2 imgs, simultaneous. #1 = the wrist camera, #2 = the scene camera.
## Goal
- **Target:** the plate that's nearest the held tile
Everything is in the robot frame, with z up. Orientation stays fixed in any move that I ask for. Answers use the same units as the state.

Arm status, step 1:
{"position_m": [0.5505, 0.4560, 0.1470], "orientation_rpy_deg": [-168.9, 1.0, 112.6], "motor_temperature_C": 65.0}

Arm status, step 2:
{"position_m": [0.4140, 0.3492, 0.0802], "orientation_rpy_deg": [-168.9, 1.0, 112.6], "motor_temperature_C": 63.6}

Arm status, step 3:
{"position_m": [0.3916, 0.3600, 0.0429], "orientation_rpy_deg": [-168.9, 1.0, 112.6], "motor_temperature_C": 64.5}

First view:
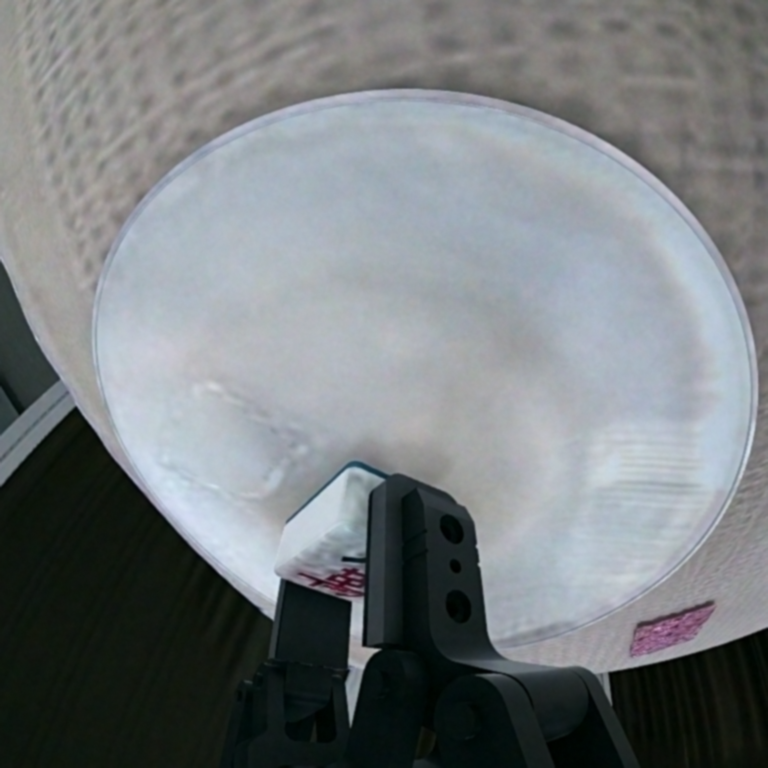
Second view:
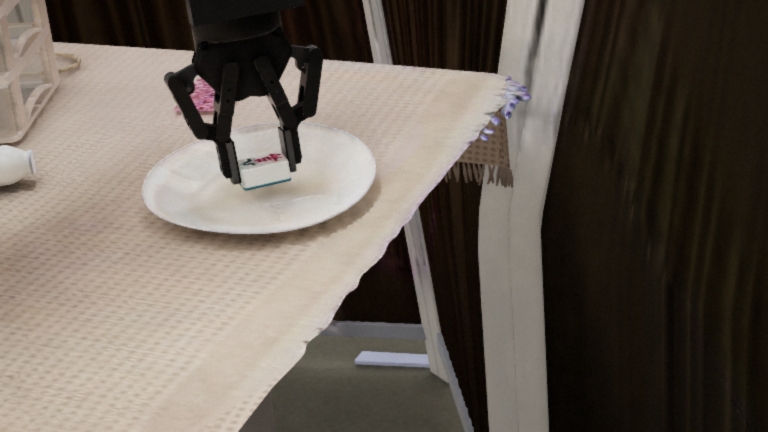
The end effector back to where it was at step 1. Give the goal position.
[0.5505, 0.4560, 0.1470]
